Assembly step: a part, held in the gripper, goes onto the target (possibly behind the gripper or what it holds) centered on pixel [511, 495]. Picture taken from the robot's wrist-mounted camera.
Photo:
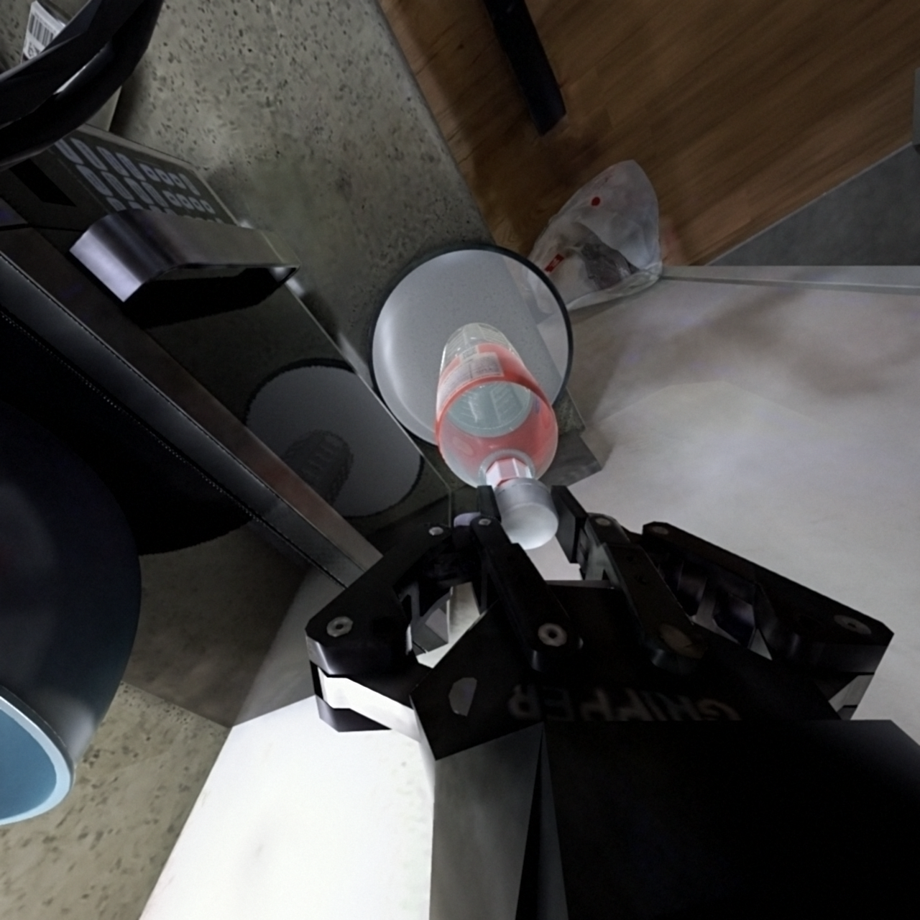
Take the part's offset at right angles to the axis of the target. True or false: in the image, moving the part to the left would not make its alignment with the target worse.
True

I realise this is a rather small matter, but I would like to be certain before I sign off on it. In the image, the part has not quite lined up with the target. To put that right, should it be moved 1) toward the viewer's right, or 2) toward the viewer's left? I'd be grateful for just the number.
2

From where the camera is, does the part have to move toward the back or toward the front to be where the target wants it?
front

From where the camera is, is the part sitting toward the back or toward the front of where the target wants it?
back

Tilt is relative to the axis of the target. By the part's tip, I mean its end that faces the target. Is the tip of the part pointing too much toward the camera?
Yes

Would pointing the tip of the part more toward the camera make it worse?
Yes

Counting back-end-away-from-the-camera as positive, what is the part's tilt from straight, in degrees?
3 degrees
